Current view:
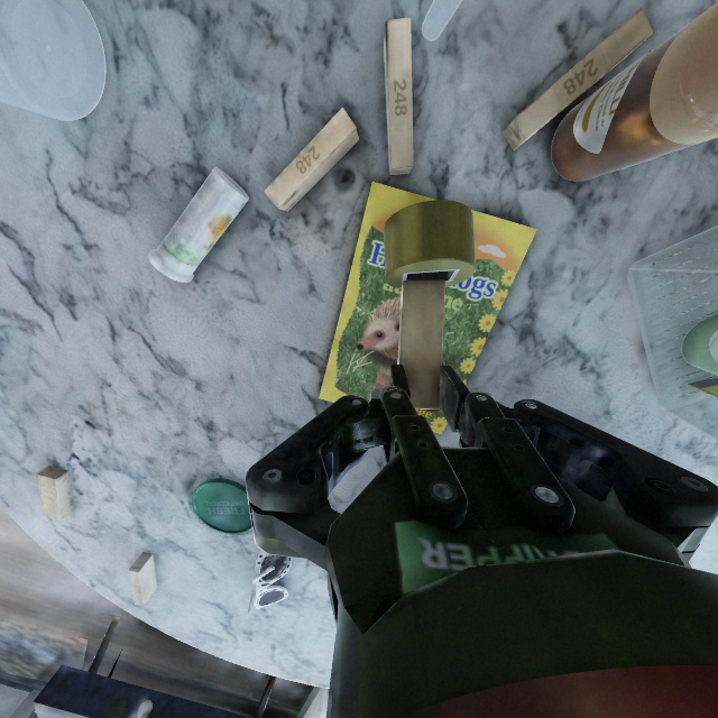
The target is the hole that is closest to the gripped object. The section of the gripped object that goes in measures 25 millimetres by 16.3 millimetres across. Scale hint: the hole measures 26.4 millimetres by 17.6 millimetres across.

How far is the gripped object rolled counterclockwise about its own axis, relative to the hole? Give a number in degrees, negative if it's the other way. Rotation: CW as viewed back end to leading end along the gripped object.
-3
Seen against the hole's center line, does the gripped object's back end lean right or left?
left
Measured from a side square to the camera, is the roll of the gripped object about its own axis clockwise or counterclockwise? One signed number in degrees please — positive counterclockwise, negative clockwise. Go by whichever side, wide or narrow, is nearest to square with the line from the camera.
-9
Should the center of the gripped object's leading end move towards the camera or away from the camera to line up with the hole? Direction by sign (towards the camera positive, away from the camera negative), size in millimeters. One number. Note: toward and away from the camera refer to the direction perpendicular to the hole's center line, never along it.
+6.6
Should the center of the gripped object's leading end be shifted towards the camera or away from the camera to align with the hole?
towards
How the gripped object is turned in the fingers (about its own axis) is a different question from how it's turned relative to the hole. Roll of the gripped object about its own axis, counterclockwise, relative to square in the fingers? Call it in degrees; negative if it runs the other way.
+3
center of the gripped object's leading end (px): (422, 283)
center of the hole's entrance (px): (428, 277)
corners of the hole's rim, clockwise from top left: (407, 273), (455, 270), (448, 280), (405, 283)
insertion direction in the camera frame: [-0.03, -1.00, 0.06]
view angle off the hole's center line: 71°
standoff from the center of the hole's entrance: 1.4 mm
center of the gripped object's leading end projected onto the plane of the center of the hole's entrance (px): (422, 281)
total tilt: 3°
